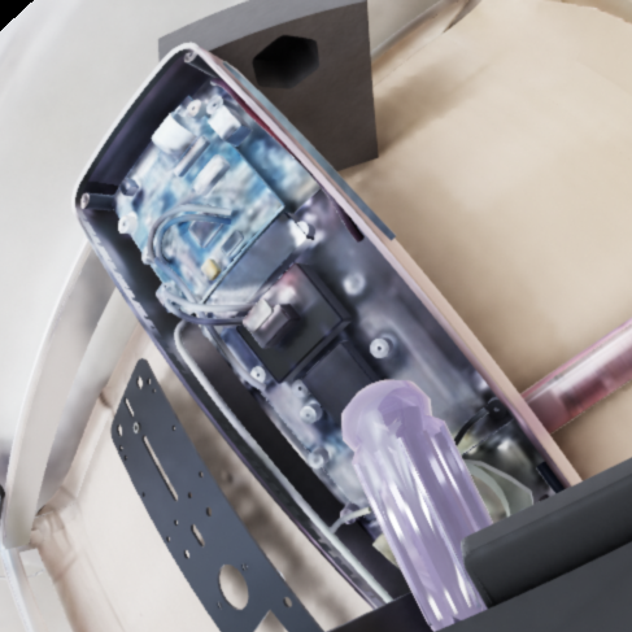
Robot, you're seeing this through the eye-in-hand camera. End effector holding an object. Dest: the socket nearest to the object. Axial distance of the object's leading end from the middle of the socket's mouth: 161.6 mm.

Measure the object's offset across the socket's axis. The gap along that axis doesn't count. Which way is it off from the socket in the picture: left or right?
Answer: Left
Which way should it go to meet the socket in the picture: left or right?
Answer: Right
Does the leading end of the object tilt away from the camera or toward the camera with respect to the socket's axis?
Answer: away
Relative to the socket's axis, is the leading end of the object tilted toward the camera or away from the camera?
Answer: away
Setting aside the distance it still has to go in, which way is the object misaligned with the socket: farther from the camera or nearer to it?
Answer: Nearer
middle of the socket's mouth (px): (286, 62)
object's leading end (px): (373, 390)
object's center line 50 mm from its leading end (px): (464, 584)
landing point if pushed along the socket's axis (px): (242, 64)
